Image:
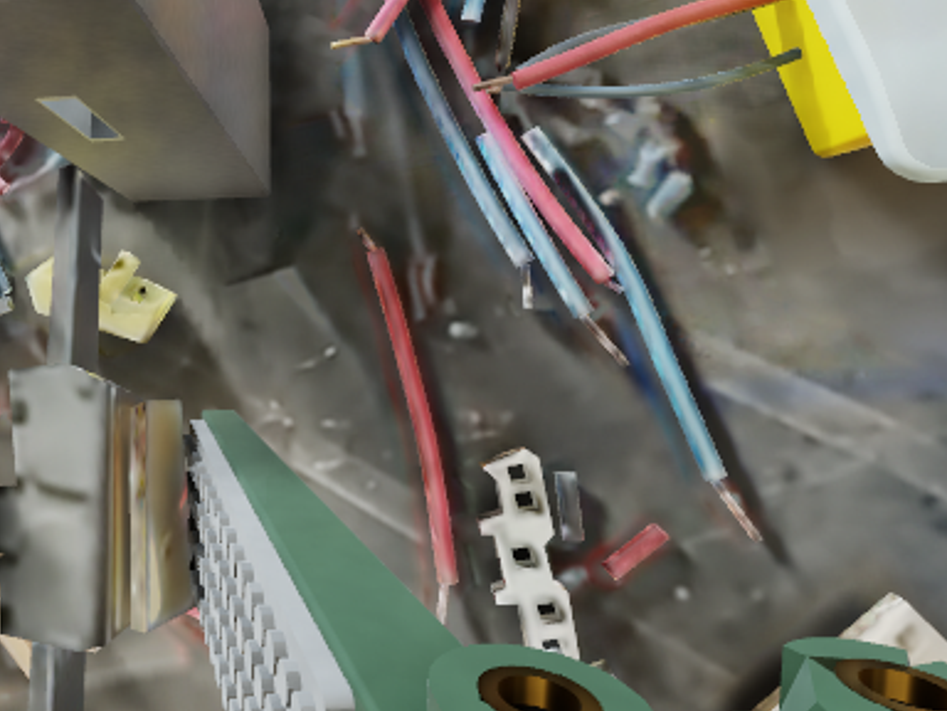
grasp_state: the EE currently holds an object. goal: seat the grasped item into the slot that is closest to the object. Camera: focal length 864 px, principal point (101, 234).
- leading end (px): (82, 183)
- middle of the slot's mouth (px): (84, 120)
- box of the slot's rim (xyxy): [41, 99, 118, 138]
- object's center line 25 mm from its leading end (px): (78, 340)
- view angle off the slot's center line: 74°
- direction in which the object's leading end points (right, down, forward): [0.02, -0.97, 0.26]
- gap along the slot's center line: 8.8 mm
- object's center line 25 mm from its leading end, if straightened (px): (77, 342)
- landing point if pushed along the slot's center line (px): (83, 129)
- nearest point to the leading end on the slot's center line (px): (82, 176)
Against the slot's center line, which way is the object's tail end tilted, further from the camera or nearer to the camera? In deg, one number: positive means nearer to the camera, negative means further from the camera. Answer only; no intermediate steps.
+7
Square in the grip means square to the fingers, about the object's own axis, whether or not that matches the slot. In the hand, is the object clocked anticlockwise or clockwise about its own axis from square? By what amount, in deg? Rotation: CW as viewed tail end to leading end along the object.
15° anticlockwise
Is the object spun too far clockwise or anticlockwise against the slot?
clockwise
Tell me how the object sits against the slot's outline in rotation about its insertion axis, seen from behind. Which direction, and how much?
Clockwise, 4 degrees
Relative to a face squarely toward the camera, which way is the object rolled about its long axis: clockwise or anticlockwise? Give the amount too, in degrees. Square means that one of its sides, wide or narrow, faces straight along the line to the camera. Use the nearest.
15° anticlockwise
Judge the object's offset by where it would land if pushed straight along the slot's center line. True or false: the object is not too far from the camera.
False
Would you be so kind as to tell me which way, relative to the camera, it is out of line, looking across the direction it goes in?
Away from the camera
